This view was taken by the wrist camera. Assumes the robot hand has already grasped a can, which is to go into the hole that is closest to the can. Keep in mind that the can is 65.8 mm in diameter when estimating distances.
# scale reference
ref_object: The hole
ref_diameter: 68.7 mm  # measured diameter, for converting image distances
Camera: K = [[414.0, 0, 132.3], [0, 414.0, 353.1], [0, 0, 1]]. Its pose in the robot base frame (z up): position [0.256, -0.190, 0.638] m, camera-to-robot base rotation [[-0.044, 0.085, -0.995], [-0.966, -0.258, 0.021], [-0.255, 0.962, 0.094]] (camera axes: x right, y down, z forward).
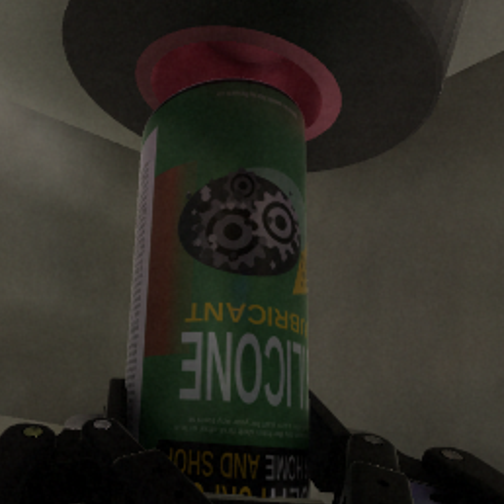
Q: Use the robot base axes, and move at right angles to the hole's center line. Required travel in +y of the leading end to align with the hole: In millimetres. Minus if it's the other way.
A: -0.6

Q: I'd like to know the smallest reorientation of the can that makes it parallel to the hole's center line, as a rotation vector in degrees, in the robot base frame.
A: [-11, -16, 0]

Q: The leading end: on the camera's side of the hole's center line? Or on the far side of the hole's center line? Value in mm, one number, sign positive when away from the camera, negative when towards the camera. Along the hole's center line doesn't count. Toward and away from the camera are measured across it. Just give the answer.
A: 4.0

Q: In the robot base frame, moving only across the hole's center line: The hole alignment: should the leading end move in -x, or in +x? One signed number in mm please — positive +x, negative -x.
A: 4.0

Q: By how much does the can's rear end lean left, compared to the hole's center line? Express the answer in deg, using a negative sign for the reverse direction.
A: -12

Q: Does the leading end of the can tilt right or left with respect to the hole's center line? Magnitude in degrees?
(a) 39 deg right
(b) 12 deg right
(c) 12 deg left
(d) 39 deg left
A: c

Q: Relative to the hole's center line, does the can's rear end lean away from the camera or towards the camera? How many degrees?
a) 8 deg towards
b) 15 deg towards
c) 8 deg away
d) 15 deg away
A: b

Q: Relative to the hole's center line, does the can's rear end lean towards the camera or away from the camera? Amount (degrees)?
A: 15 deg towards

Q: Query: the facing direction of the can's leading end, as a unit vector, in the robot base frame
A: [-0.27, 0.19, -0.94]

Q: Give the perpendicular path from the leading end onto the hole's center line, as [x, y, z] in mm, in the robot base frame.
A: [4.0, -0.6, 0.0]

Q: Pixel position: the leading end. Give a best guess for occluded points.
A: (220, 138)

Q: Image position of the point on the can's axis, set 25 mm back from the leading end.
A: (218, 193)

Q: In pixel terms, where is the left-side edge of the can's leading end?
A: (143, 135)

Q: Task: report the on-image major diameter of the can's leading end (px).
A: 160

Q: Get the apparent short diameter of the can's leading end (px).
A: 108

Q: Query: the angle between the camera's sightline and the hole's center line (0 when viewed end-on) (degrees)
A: 62

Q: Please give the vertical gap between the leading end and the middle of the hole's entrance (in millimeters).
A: 13.8

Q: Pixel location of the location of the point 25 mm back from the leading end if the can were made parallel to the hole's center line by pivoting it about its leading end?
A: (204, 198)

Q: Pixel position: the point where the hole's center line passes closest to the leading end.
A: (223, 134)

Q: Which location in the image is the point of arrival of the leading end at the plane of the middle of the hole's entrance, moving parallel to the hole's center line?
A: (229, 105)
